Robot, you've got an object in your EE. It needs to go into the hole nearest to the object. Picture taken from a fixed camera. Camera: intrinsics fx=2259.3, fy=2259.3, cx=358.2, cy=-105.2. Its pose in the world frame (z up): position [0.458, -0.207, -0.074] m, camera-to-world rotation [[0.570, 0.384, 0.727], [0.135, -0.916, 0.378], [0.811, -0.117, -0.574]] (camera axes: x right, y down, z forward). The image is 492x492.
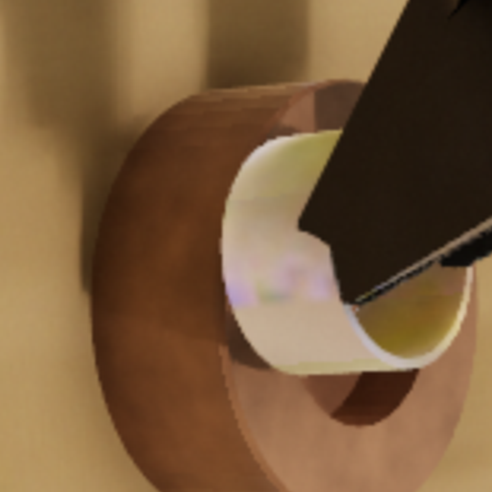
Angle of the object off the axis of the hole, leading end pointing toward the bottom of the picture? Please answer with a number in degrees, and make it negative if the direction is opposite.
+2.8
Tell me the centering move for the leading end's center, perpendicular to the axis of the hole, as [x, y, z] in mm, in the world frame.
[14.0, 0.0, 0.0]
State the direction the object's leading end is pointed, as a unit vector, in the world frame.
[0.03, -0.04, -1.00]
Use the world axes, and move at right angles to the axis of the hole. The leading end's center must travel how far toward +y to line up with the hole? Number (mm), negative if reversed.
0.0
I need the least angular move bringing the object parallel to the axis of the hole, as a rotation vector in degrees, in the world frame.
[2, 2, 0]
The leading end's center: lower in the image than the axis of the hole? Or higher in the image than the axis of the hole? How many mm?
3.8 mm higher
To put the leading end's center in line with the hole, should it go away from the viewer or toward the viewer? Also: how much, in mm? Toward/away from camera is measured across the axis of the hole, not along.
13.5 mm away
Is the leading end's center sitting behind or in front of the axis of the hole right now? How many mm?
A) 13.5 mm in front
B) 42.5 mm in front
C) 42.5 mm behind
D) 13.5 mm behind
A
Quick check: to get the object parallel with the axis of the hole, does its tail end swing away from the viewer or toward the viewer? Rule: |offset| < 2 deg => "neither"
neither
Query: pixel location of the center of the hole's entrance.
[360, 297]
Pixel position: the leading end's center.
[298, 254]
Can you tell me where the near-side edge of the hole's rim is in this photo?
[283, 300]
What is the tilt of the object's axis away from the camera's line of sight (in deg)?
51.6
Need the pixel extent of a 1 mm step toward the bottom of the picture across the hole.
11.5
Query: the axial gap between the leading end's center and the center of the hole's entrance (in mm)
3.4
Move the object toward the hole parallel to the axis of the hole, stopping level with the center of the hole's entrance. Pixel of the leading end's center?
[265, 255]
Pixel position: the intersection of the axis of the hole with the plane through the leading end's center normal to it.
[392, 297]
